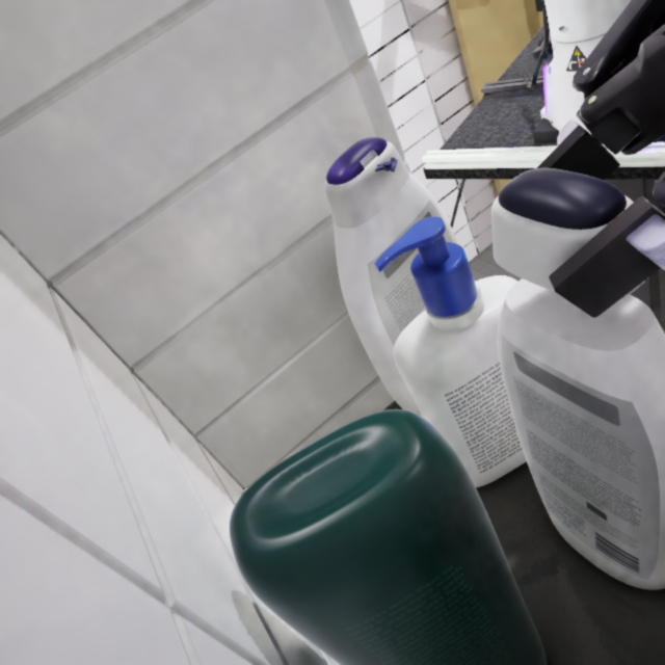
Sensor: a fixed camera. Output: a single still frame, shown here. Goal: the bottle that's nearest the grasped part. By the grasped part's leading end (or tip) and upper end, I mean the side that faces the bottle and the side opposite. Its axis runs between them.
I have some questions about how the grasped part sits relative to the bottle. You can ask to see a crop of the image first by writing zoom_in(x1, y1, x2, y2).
zoom_in(365, 120, 665, 420)
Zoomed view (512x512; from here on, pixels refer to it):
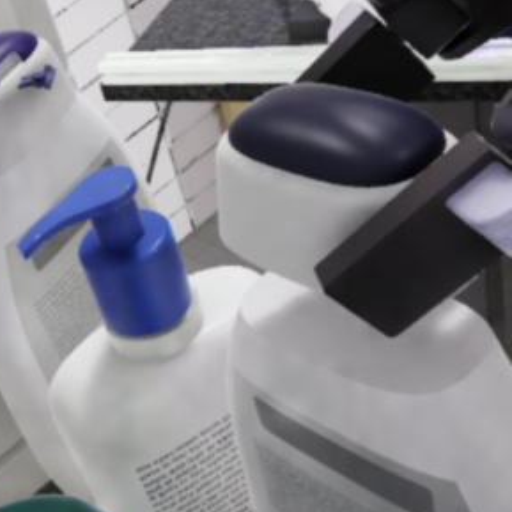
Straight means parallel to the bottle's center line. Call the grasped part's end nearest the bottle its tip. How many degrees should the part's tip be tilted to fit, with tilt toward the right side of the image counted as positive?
2.0°
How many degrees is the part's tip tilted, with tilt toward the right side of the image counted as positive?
-2.0°
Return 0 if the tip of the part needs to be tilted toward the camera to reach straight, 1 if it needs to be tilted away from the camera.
1
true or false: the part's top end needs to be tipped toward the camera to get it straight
true
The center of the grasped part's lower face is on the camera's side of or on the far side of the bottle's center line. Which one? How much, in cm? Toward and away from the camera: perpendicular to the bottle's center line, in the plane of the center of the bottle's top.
Camera's side, 0.20 cm
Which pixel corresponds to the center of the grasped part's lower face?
(343, 239)
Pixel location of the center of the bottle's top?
(356, 318)
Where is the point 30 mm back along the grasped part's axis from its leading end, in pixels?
(327, 122)
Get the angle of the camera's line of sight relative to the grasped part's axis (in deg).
52.2 degrees
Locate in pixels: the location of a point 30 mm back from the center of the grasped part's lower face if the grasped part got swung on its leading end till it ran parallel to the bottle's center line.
(322, 125)
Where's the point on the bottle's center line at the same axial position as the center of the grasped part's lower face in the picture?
(341, 234)
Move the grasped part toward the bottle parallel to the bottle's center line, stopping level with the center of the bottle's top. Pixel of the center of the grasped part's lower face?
(358, 324)
